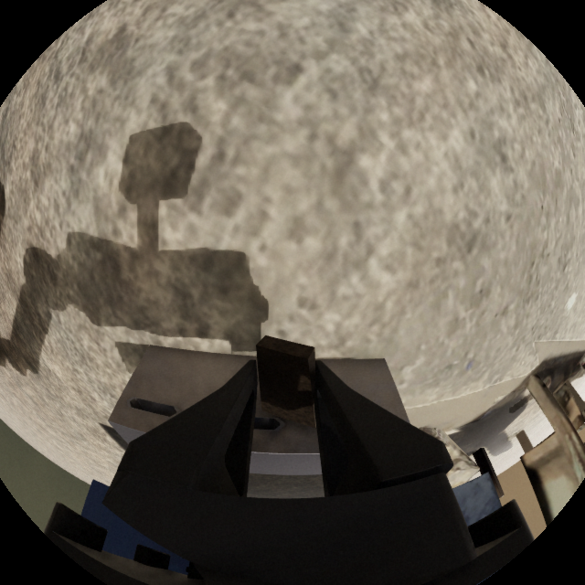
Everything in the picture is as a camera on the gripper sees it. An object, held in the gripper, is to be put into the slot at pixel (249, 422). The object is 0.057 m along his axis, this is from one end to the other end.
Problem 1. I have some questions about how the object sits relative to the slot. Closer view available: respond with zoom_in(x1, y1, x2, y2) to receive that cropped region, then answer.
zoom_in(230, 300, 430, 500)
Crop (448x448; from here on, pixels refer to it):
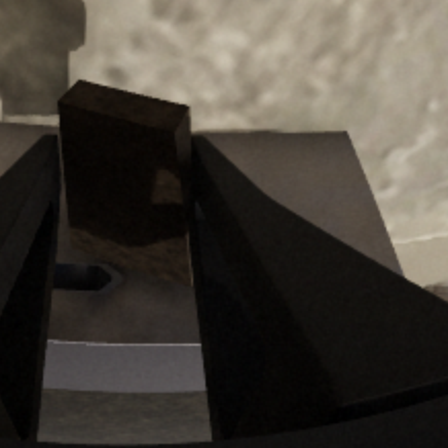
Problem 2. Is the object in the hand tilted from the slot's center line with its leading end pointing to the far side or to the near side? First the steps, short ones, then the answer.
If it were straight, the object would be seen about 30° from end-on
It's seen about 34° from end-on
Its rear end leans 34 - 30 = 4° to the far side, so its leading end points to the near side
So: near side
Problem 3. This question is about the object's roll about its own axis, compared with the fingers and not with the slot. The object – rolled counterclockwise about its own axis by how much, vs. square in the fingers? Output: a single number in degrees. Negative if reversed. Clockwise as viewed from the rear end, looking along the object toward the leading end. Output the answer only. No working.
-24
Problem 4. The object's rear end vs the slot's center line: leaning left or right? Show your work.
Leading end at (130, 267)
50 mm back along its center line: (126, 128)
If it were straight, that would be at (144, 139)
The difference has a component of 17.2 px left
At about 5.07 px/mm, that's 17.2 / 5.07 = 3.4 mm
Its rear end leans asin(3.4 / 50) = 4° that way, so its leading end points right
So: left
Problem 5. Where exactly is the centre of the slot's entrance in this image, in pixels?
(43, 274)
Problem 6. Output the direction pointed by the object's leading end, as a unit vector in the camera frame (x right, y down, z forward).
[0.00, 0.90, 0.44]
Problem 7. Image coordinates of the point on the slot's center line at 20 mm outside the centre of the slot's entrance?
(38, 235)
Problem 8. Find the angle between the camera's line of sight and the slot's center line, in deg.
29
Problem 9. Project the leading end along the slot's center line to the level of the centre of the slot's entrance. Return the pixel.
(129, 276)
